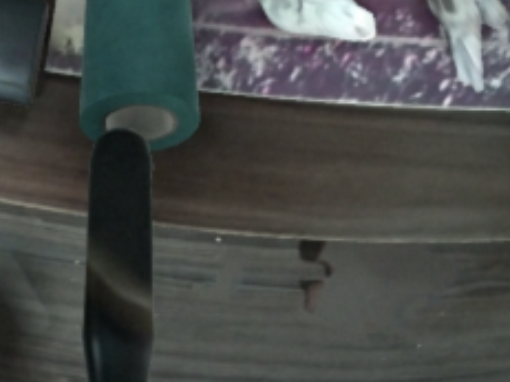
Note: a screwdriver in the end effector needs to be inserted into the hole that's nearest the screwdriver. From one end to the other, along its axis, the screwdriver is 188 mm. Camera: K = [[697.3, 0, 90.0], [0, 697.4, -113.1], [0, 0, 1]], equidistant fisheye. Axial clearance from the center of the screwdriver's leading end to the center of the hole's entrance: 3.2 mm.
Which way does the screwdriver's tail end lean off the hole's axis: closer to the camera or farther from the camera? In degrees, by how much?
0 degrees
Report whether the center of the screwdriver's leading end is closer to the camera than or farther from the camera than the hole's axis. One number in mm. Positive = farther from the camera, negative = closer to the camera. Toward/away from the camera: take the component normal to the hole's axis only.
-0.5
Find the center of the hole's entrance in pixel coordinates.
(139, 123)
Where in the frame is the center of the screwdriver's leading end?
(120, 132)
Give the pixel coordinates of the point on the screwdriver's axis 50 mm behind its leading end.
(119, 289)
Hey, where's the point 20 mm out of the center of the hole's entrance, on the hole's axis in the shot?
(140, 182)
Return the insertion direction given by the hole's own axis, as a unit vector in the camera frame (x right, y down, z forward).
[0.03, -0.64, 0.77]
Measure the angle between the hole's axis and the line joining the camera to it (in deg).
59 degrees
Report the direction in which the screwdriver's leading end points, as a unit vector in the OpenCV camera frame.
[0.03, -0.64, 0.77]
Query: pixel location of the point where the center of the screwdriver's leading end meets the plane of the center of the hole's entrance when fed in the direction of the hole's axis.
(120, 123)
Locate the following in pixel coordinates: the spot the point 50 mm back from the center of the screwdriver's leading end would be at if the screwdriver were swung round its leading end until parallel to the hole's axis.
(118, 289)
